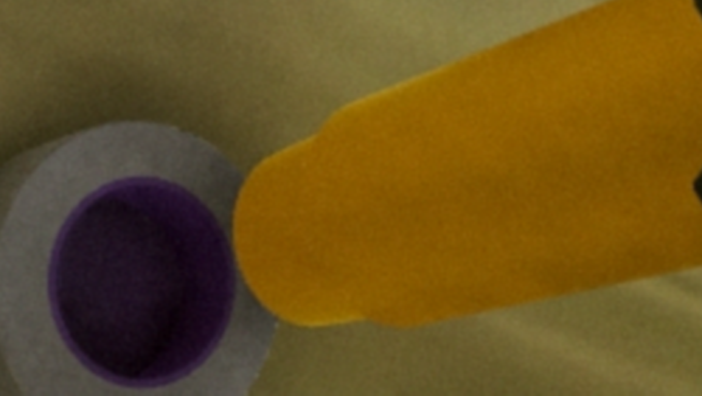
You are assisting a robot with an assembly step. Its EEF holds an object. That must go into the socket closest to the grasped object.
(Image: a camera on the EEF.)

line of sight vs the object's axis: 40 degrees
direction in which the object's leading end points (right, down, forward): [-0.72, 0.31, 0.63]
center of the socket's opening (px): (145, 280)

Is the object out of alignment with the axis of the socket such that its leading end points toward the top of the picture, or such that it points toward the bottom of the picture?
down

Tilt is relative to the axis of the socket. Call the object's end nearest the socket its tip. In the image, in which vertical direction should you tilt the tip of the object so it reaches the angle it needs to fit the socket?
Up

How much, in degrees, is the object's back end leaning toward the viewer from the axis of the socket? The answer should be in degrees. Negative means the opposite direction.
-5

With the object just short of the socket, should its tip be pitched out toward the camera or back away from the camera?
Back away from the camera
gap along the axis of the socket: 16.7 mm
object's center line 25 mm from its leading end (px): (422, 201)
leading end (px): (302, 237)
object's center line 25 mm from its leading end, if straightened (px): (411, 212)
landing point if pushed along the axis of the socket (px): (237, 252)

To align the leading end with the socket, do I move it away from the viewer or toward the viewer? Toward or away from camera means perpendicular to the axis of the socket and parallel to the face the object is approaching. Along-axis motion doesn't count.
toward

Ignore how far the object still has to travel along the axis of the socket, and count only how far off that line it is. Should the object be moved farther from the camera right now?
No
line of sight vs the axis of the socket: 29 degrees
